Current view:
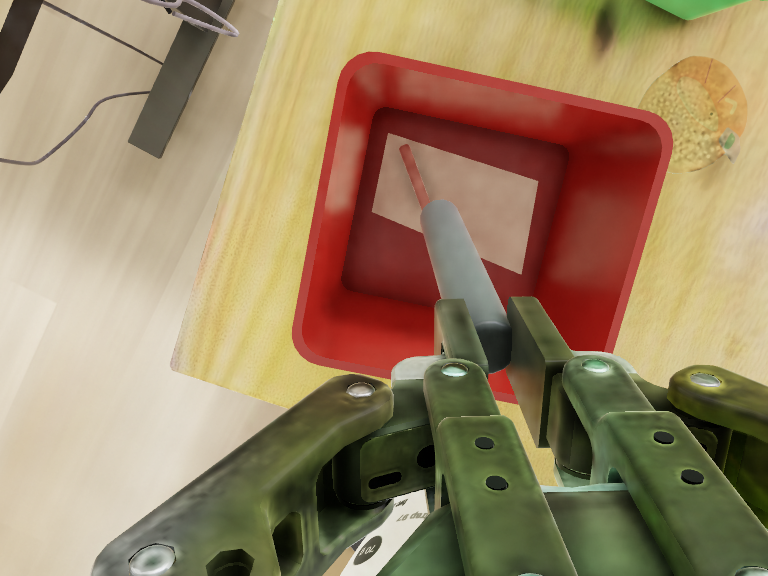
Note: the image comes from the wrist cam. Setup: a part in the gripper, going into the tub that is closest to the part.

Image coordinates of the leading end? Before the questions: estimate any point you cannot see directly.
[439, 217]

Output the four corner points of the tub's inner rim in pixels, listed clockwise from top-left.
[352, 56], [667, 126], [585, 407], [296, 352]

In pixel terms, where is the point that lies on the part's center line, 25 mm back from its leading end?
[447, 239]

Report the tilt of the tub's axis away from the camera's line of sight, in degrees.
12

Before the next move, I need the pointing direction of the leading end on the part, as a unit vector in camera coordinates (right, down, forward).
[-0.04, -0.42, 0.91]

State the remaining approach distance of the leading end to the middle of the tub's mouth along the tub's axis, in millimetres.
Can't tell exactly from nearly end-on: roughly 0 to 23 mm. A look from the side would settle it.

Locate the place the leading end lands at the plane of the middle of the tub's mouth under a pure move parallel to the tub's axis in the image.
[437, 215]

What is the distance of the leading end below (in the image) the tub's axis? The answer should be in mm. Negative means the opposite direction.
-11.3

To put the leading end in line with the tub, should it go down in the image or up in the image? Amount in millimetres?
11.3 mm down

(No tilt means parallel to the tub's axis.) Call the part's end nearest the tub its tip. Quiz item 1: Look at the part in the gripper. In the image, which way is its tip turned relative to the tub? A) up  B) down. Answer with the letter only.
A

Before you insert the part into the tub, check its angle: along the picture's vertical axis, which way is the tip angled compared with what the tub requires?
Up

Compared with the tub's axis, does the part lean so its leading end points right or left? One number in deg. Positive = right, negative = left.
-1
